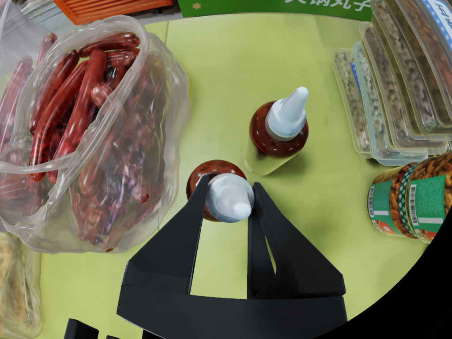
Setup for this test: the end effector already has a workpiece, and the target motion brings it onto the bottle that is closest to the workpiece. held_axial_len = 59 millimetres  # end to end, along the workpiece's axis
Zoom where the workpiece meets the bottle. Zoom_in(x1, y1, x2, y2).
zoom_in(170, 130, 290, 250)
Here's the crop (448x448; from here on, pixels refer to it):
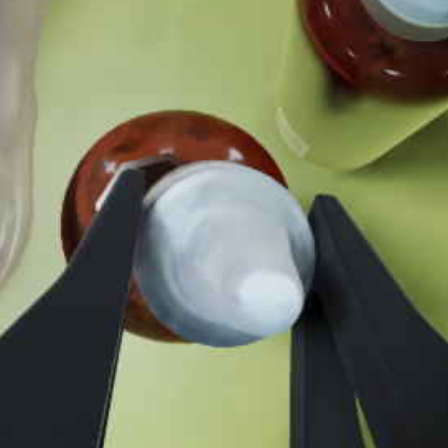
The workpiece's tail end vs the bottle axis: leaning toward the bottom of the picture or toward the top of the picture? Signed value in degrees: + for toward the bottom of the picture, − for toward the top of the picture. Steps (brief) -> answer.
Leading end at [212, 243]
50 mm back along its center line: [259, 293]
If it were straight, that would be at [184, 224]
The difference has a component of 68.9 px toward the bottom of the picture
At about 9.1 px/mm, that's 68.9 / 9.1 = 7.6 mm
Its tail end leans asin(7.6 / 50) = 9° that way, so its leading end points toward the top of the picture
Answer: 9
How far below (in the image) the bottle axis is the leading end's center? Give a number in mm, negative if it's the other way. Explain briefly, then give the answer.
Leading end at [212, 243], bottle at [158, 215]
Gap along the axis ≈ 6.3 mm
Pushed straight on, it lands at [214, 245]
Its miss has a component of 30.4 px toward the bottom of the picture
Scale that way ≈ 5.73 px/mm
Offset = 30.4 / 5.73 = 5.3 mm
Answer: 5.3
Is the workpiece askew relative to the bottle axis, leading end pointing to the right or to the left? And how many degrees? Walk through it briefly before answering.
Leading end at [212, 243]
50 mm back along its center line: [259, 293]
If it were straight, that would be at [184, 224]
The difference has a component of 74.9 px to the right
At about 9.08 px/mm, that's 74.9 / 9.08 = 8.2 mm
Its tail end leans asin(8.2 / 50) = 9° that way, so its leading end points to the left
Answer: 9° left
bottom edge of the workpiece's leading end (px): [210, 326]
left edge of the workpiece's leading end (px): [128, 245]
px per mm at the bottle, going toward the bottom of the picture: 5.7
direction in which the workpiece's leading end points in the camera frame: [-0.10, 0.00, 0.99]
